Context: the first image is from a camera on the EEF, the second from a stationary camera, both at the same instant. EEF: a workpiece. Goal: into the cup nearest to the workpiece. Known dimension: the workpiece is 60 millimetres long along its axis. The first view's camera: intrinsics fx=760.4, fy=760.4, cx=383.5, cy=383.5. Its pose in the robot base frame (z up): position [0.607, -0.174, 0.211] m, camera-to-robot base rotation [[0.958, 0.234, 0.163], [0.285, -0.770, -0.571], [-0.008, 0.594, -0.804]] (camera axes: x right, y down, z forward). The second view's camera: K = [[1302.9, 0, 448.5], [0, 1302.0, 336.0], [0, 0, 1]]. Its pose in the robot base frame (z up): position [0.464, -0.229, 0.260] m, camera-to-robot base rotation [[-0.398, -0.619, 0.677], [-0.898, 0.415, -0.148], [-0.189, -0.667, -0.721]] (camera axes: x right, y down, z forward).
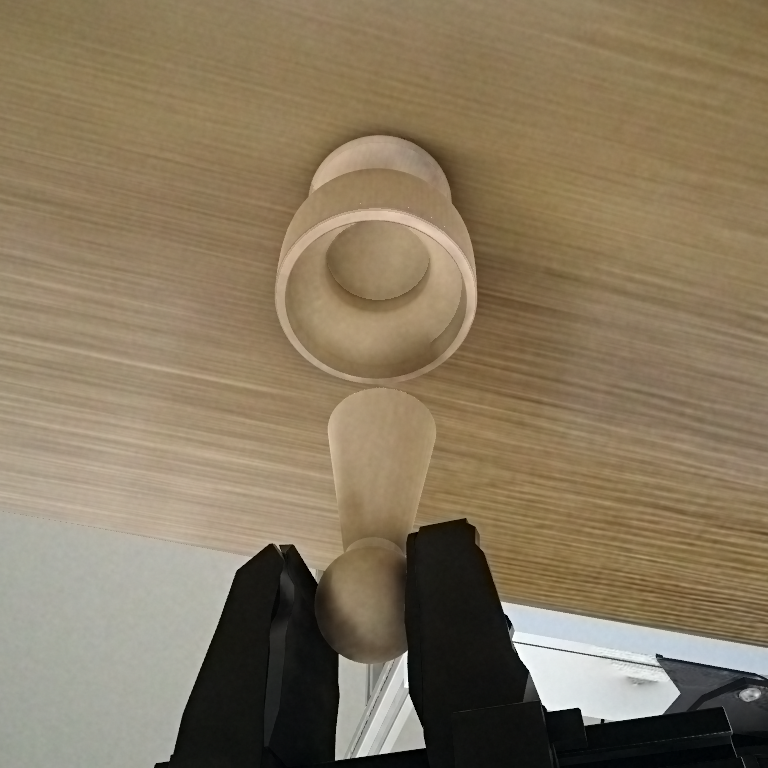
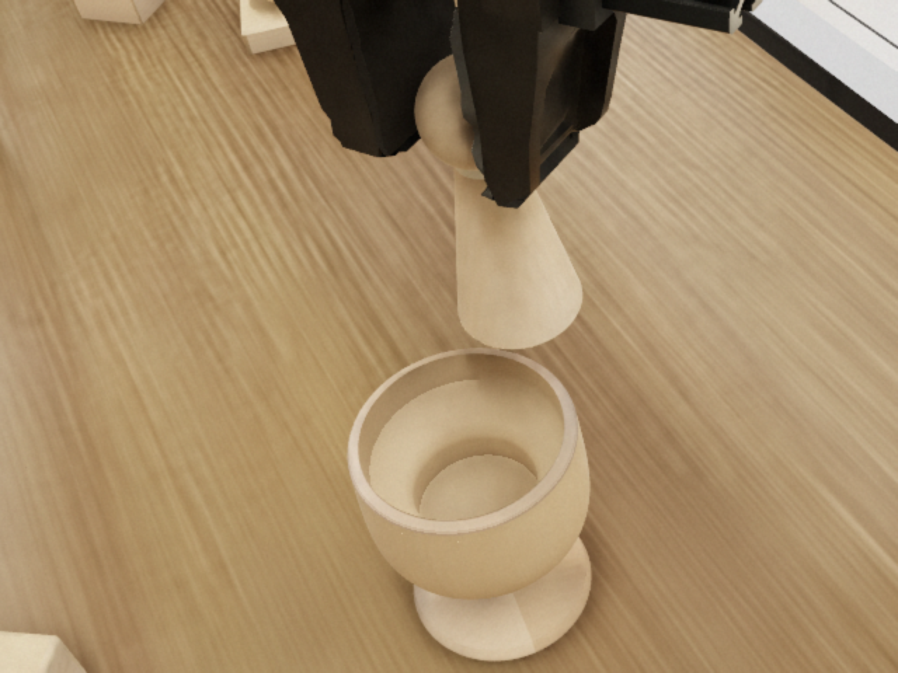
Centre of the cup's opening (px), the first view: [375, 304]
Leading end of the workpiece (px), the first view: [381, 431]
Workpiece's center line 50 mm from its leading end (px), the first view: [371, 605]
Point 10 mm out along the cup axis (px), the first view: [375, 326]
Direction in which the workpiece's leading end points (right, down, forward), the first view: [0.03, -0.56, 0.82]
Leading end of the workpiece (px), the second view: [519, 301]
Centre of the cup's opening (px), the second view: [460, 434]
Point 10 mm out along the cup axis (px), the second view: [451, 403]
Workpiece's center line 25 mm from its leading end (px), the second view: [498, 212]
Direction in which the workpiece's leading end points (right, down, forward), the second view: [0.20, 0.63, 0.75]
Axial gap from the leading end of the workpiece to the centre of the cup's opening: 19.9 mm
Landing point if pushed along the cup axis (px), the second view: [534, 366]
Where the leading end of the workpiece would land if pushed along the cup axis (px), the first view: [382, 380]
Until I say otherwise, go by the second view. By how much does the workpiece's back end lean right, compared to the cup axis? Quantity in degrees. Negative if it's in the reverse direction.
-1
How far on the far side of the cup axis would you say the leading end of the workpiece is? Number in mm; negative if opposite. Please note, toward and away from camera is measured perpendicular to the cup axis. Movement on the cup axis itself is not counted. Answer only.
12.8
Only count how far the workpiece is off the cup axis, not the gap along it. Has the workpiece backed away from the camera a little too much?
Yes
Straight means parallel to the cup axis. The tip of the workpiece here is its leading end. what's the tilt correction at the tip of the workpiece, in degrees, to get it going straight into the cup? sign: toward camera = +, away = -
+2°
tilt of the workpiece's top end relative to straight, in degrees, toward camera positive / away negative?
+2°
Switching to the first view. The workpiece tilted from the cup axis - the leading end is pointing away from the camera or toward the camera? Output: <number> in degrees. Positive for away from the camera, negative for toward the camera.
2
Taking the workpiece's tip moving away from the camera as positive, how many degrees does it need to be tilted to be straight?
-2°
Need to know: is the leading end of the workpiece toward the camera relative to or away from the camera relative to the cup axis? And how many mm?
Away, 22.1 mm
